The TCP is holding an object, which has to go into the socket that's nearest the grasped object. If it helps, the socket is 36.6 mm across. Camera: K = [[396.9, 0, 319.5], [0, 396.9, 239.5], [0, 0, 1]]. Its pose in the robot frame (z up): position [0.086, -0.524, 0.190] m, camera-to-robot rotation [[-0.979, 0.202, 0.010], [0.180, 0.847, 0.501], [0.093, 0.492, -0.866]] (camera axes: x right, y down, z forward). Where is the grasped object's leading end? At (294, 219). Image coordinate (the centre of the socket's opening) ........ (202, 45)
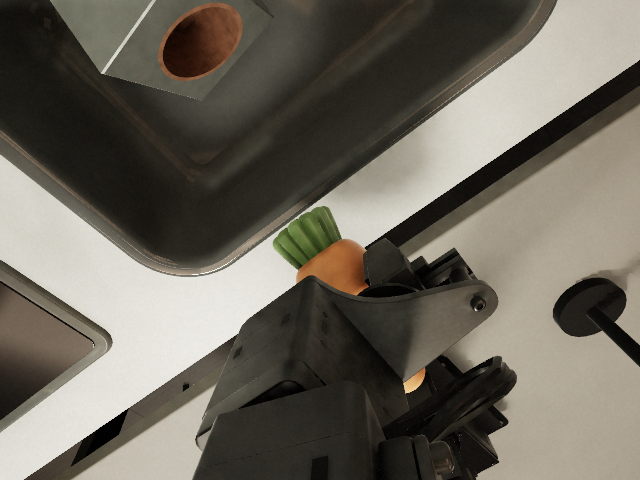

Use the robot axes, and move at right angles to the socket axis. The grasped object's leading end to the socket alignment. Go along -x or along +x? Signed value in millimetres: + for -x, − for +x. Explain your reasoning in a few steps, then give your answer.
Move right ≈ 12.5 mm, along [-0.91, -0.36, -0.20]
Move to the far side ≈ -21.1 mm, along [-0.04, 0.57, -0.82]
x: 12.5 × -0.91 + -21.1 × -0.04 = -10.5 mm
So: 10.5
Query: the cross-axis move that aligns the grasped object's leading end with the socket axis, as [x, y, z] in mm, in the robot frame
[-10.5, -16.6, 14.8]
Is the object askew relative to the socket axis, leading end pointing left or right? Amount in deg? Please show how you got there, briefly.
Leading end at (294, 219)
50 mm back along its center line: (358, 308)
If it were straight, that would be at (359, 308)
The difference has a component of 0.8 px left
At about 2.22 px/mm, that's 0.8 / 2.22 = 0.4 mm
Its rear end leans asin(0.4 / 50) = 0° that way
So: 0 deg
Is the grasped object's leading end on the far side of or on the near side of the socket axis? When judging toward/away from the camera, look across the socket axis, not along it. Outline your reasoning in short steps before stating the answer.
Leading end at (294, 219), socket at (202, 45)
Gap along the axis ≈ 81.0 mm
Pushed straight in, it lands at (197, 85)
Its miss has a component of 29.1 px to the far side
Scale that way ≈ 1.38 px/mm
Offset = 29.1 / 1.38 = 21.1 mm
So: far side
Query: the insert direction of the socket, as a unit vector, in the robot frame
[0.41, -0.74, -0.53]
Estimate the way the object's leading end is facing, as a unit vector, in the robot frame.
[0.40, -0.74, -0.54]
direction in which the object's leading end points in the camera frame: [-0.58, -0.81, 0.10]
